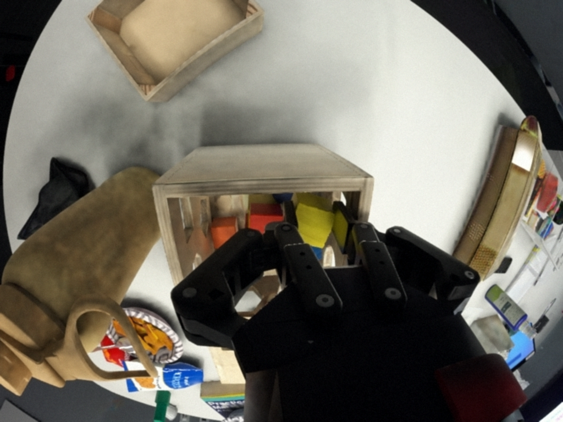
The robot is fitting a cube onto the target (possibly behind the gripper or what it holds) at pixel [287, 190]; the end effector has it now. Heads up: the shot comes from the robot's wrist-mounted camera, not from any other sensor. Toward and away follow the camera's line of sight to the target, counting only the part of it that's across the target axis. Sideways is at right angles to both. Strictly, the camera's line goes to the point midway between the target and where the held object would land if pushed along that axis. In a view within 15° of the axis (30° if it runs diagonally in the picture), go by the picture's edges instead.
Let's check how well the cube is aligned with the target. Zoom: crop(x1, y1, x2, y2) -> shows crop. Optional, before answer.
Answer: crop(250, 140, 350, 240)
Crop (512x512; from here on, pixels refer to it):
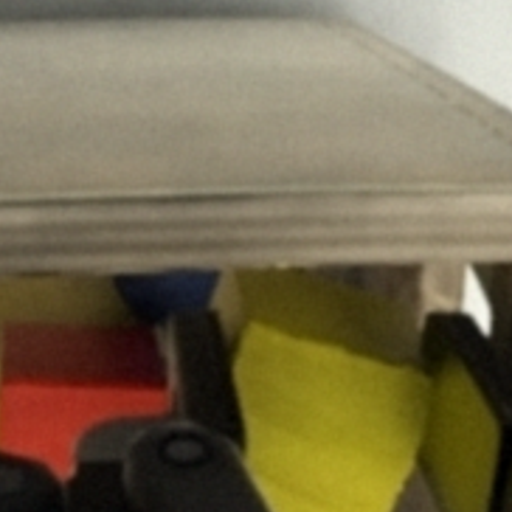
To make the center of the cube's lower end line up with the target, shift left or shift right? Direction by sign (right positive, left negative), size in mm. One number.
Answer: -8
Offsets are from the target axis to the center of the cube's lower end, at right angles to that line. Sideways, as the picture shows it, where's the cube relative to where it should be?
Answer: Too far right
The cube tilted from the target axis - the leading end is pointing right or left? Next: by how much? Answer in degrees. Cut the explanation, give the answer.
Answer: 4° right
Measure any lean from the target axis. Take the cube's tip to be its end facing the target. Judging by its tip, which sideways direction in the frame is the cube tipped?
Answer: Right
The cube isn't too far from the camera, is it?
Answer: Yes, it is.
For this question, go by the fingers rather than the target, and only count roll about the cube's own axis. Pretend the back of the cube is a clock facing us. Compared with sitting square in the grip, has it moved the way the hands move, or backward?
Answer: It has moved the way the hands move, 17°.
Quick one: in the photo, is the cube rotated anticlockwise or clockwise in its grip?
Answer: It's rotated clockwise in its grip.
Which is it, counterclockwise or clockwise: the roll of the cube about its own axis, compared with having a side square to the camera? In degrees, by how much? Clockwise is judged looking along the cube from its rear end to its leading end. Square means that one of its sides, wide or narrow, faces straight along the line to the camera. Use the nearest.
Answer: 36° clockwise
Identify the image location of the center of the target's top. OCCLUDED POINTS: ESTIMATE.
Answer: (189, 258)
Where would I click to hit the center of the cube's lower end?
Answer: (287, 360)
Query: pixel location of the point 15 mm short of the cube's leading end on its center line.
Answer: (301, 404)
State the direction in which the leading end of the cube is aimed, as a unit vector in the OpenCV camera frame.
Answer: [-0.04, -0.42, 0.91]
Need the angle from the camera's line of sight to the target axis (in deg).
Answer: 21
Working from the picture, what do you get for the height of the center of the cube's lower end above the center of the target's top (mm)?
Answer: 38
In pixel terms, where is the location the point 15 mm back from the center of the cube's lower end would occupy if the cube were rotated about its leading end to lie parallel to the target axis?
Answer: (308, 402)
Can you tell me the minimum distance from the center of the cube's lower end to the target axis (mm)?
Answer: 11
